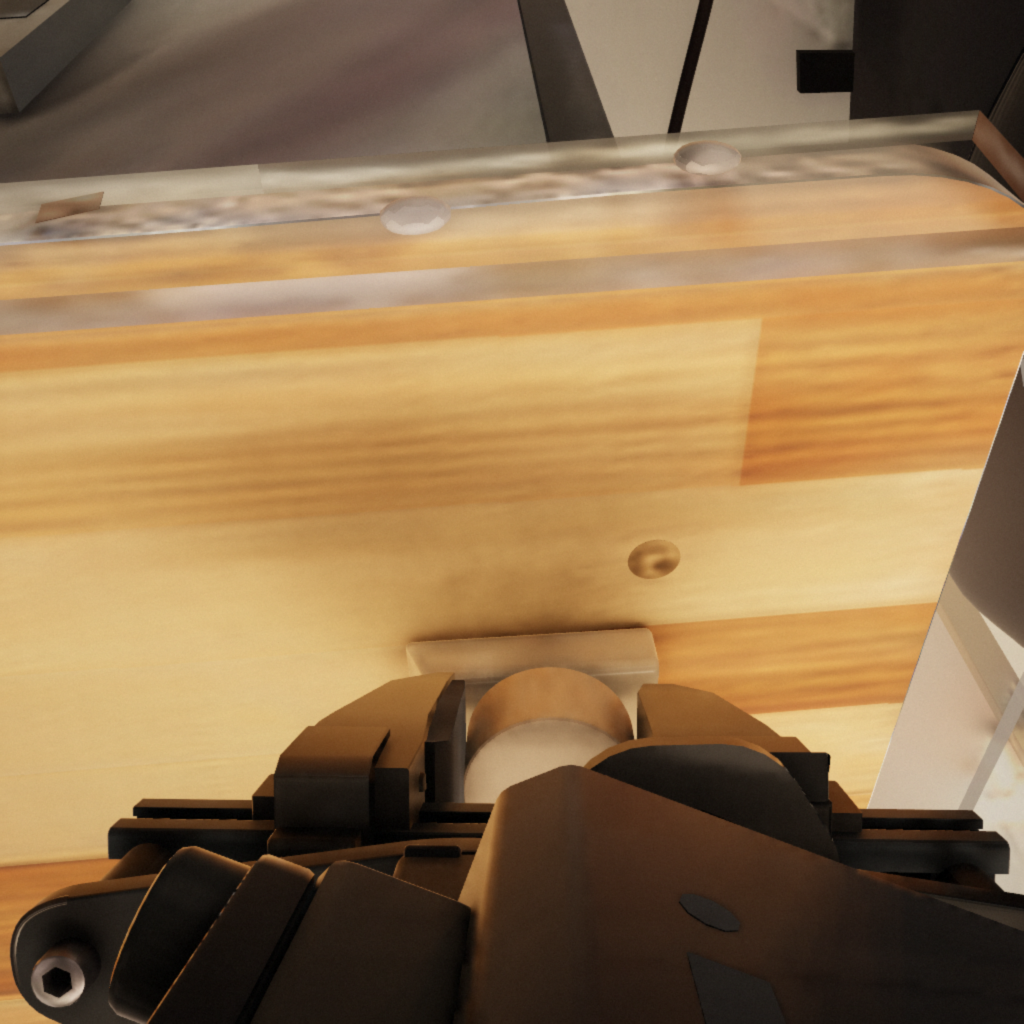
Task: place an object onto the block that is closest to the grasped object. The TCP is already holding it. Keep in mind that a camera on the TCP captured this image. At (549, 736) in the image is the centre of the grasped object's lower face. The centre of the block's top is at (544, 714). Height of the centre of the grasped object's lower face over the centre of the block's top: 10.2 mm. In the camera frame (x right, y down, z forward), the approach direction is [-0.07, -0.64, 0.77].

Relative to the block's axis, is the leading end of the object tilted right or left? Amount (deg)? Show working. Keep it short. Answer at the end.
Leading end at (549, 736)
10 mm back along its center line: (551, 775)
If it were straight, that would be at (556, 789)
The difference has a component of 3.4 px left
At about 6.46 px/mm, that's 3.4 / 6.46 = 0.5 mm
Its tail end leans asin(0.5 / 10) = 3° that way, so its leading end points right
Final answer: 3° right

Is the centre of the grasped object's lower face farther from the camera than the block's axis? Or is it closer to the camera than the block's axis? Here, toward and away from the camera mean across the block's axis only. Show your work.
Leading end at (549, 736), block at (544, 714)
Gap along the axis ≈ 10.2 mm
Pushed straight on, it lands at (544, 688)
Its miss has a component of 26.6 px closer to the camera
Scale that way ≈ 3.66 px/mm
Offset = 26.6 / 3.66 = 7.3 mm
Final answer: Closer

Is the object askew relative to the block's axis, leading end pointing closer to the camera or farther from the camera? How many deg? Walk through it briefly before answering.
Leading end at (549, 736)
10 mm back along its center line: (551, 775)
If it were straight, that would be at (556, 789)
The difference has a component of 11.6 px closer to the camera
At about 3.77 px/mm, that's 11.6 / 3.77 = 3.1 mm
Its tail end leans asin(3.1 / 10) = 18° that way, so its leading end points farther from the camera
Final answer: 18° farther
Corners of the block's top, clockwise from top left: (425, 683), (661, 668), (652, 743), (434, 758)
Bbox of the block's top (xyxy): [425, 668, 661, 758]
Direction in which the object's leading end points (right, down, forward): [0.02, -0.38, 0.92]
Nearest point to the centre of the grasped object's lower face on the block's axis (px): (549, 763)
